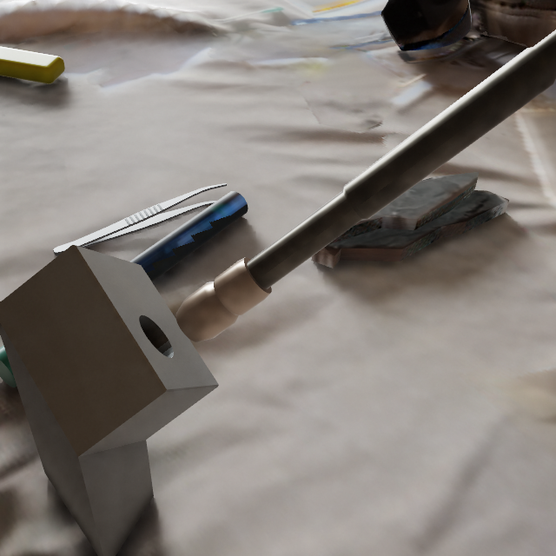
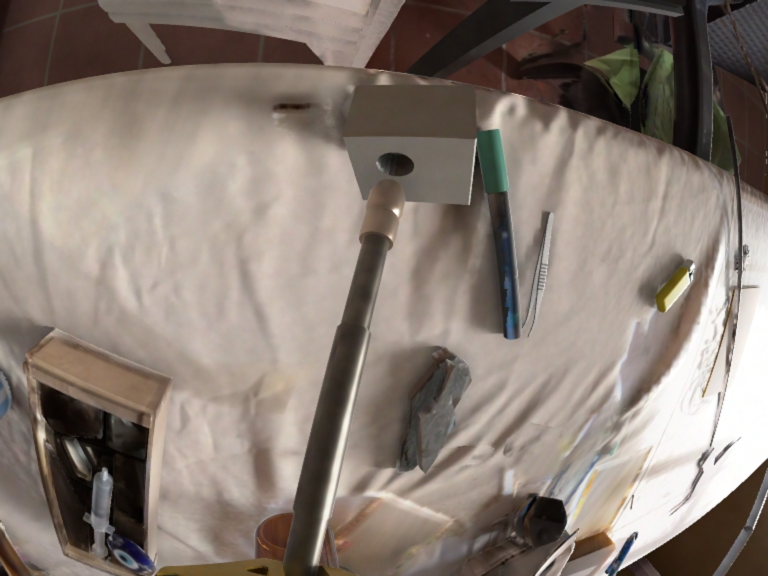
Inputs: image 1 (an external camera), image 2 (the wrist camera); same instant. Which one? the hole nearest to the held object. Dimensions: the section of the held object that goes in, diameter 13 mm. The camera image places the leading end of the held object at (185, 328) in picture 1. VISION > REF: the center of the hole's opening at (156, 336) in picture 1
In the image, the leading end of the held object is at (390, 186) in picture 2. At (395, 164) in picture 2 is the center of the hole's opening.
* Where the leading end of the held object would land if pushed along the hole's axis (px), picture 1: (167, 342)
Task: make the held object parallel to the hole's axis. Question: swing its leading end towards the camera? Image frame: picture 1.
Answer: Yes
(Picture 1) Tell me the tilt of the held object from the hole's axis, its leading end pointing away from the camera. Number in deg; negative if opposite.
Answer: 8
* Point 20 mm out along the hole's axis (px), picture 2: (388, 210)
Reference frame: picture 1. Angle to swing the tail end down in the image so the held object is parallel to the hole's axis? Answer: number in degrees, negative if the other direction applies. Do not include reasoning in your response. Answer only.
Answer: 0
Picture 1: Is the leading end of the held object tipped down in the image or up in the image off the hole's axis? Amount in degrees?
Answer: 0°
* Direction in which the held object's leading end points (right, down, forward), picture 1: [-0.78, 0.57, 0.27]
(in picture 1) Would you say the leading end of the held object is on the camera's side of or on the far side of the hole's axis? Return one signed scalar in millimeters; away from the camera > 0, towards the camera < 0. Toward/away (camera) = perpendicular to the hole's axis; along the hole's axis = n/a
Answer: 4.5
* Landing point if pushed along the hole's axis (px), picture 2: (392, 173)
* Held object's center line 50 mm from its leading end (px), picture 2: (359, 307)
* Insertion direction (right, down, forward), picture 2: [0.13, -0.93, 0.34]
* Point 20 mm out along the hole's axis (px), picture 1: (215, 291)
